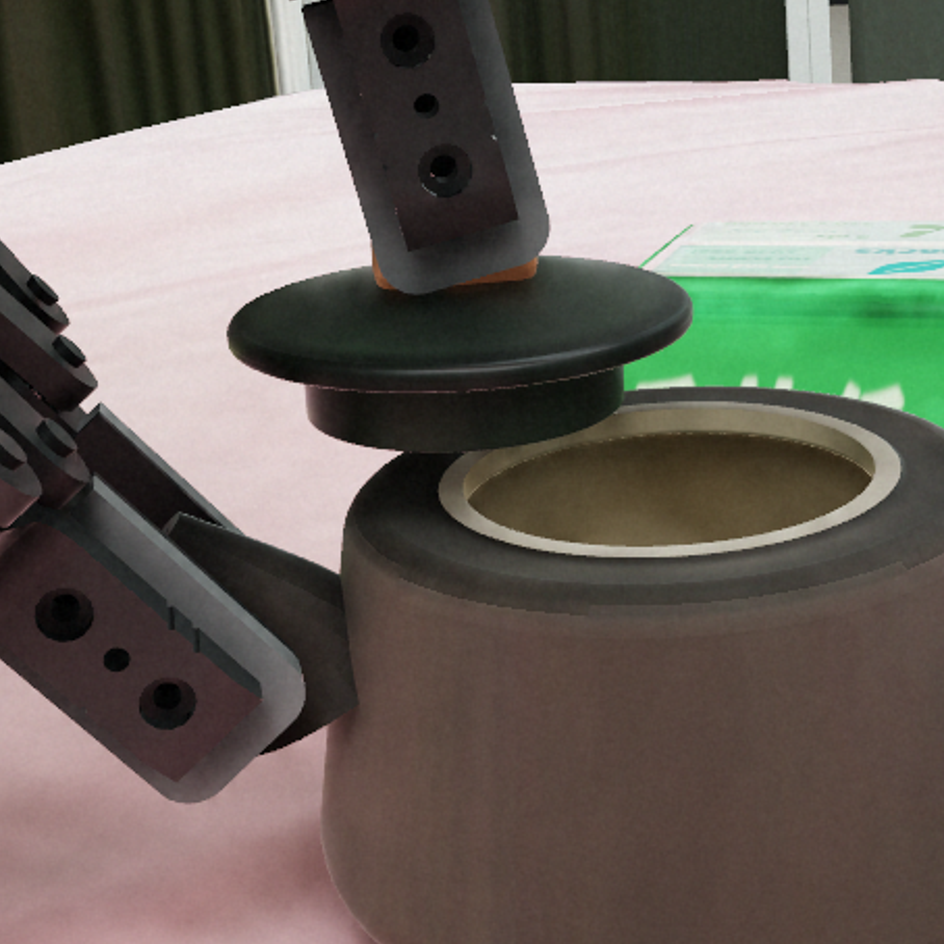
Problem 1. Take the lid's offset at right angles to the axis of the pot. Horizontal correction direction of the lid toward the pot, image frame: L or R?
R
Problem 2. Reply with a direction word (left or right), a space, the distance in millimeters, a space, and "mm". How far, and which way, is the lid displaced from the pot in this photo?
left 25.7 mm
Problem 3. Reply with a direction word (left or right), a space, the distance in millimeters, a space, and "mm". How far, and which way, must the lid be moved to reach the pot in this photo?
right 25.7 mm
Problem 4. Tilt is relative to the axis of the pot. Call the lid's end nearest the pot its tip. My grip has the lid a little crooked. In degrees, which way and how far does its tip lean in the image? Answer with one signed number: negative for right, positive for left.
2°
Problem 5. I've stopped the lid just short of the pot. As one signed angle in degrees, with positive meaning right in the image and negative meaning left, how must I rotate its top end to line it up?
-2°
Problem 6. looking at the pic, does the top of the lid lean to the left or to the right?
right
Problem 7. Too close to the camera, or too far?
Too far.
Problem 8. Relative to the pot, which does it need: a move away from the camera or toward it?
toward
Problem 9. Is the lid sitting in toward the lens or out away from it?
out
